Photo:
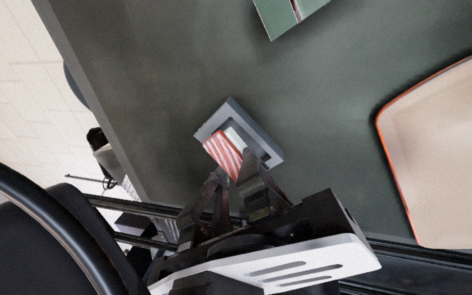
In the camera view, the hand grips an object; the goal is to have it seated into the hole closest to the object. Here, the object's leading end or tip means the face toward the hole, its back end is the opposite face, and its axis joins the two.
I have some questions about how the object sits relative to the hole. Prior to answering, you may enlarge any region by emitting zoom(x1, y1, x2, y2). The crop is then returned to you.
zoom(150, 70, 280, 200)
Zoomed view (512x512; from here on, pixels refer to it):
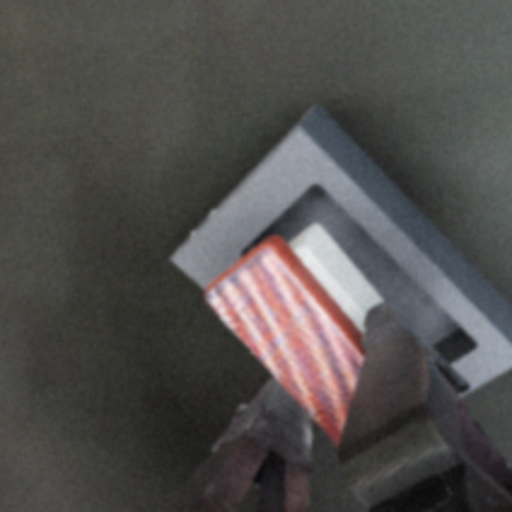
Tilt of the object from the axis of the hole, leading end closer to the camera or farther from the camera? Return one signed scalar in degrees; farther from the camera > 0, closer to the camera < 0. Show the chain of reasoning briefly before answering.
If it were straight, the object would be seen about 38° from end-on
It's seen about 29° from end-on
Its back end leans 38 - 29 = 9° closer to the camera, so its leading end points farther from the camera
=> 9
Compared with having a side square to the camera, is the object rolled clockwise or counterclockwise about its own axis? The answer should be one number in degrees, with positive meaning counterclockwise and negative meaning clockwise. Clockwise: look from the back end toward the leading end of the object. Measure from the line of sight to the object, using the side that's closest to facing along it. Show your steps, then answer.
Across its leading end, its midline runs from [275, 252] to [417, 415]
Square to the camera, that would run from [244, 301] to [456, 373]
So it's rolled about 34° clockwise
=> -34
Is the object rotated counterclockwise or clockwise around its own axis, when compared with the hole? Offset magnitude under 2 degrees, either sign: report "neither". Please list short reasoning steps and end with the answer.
Across its leading end, its midline runs from [275, 252] to [417, 415]
Matched to the hole, that would run from [270, 257] to [423, 411]
So it's rolled about 4° clockwise
=> Clockwise
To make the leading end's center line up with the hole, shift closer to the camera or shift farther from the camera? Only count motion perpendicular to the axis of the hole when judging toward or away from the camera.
Closer
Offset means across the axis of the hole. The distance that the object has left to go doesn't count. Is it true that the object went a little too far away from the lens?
Yes
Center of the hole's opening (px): [359, 300]
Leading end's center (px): [349, 337]
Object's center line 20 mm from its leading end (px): [338, 370]
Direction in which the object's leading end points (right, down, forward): [0.17, -0.42, 0.89]
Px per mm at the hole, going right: 3.2
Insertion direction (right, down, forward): [0.20, -0.54, 0.82]
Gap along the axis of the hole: 9.0 mm
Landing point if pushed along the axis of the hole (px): [354, 320]
